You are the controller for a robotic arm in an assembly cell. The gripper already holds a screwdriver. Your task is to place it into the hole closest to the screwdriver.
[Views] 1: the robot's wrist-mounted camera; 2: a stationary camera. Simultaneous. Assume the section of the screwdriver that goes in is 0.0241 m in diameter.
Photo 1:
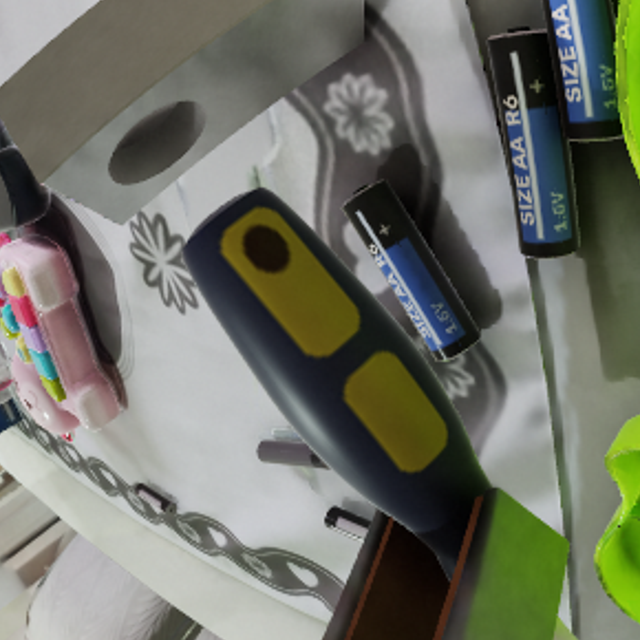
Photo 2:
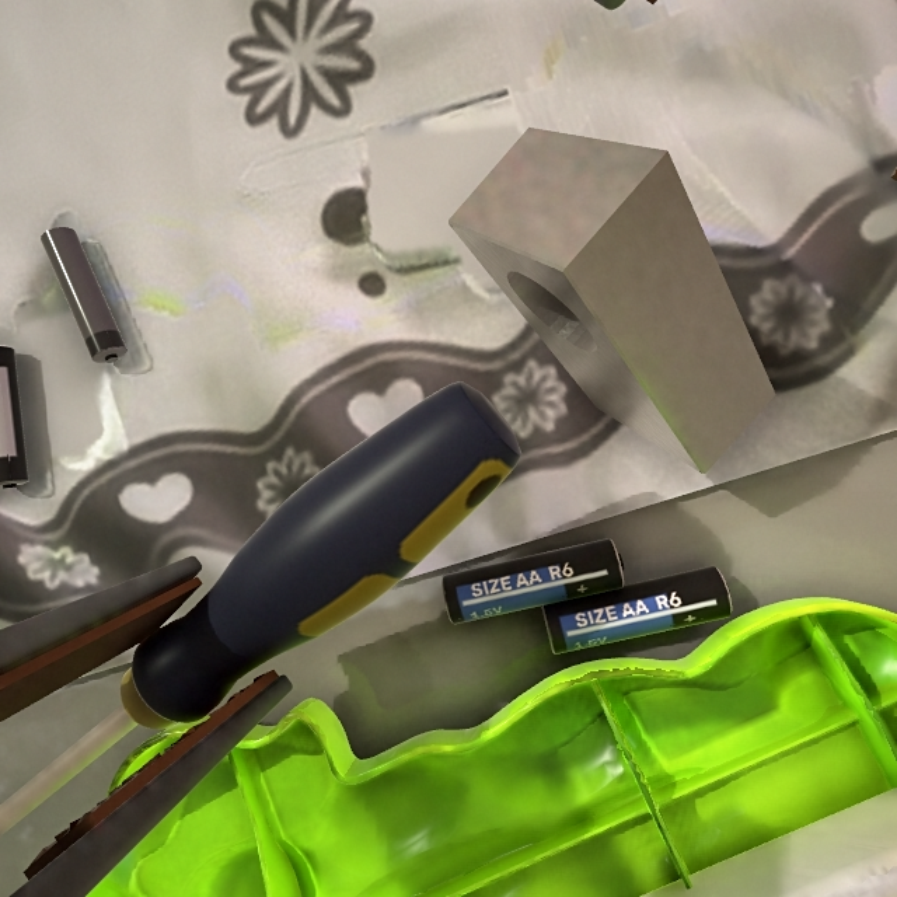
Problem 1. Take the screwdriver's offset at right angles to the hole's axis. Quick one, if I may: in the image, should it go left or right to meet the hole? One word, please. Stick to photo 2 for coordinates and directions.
left

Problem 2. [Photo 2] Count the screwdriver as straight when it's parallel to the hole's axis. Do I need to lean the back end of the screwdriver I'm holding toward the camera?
Yes.

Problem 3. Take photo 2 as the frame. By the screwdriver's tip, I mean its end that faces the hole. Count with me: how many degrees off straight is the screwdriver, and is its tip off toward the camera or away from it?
9.3 degrees, toward the camera.

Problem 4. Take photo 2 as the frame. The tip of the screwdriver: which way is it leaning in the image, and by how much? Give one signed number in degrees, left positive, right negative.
-9.2°

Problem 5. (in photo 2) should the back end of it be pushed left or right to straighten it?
right

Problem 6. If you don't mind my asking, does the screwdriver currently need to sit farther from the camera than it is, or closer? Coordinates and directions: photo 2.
farther

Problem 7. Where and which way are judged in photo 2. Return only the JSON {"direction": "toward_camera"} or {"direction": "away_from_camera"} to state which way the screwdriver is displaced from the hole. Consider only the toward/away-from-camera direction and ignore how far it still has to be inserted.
{"direction": "toward_camera"}
